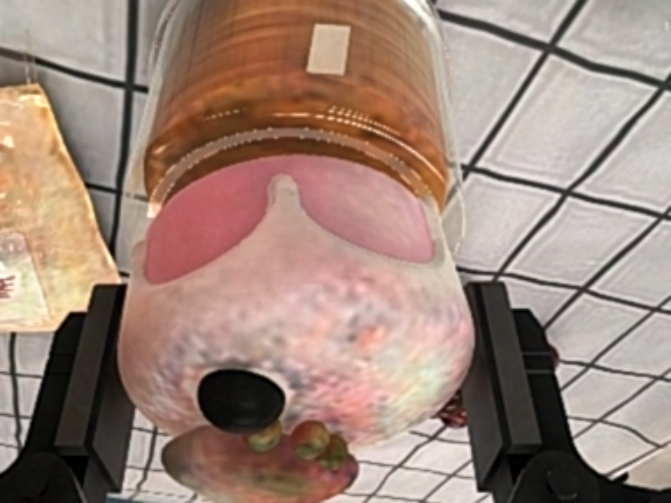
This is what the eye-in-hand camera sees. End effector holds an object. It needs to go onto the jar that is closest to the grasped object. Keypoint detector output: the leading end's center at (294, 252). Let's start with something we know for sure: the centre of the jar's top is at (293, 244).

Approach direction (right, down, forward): [0.03, -0.80, 0.61]
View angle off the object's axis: 51°
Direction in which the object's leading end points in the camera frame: [-0.07, -0.80, 0.59]
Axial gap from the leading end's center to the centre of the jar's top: 6.5 mm
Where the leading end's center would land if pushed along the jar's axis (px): (295, 231)
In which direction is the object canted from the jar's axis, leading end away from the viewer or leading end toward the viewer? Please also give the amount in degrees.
1° toward
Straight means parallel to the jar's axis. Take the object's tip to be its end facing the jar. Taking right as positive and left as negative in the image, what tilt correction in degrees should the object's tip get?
6°
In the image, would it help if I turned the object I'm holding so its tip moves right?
Yes
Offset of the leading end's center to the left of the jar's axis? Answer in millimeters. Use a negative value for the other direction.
-0.3
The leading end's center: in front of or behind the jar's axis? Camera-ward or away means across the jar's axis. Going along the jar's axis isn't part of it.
In front
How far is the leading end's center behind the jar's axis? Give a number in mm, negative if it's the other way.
-4.4
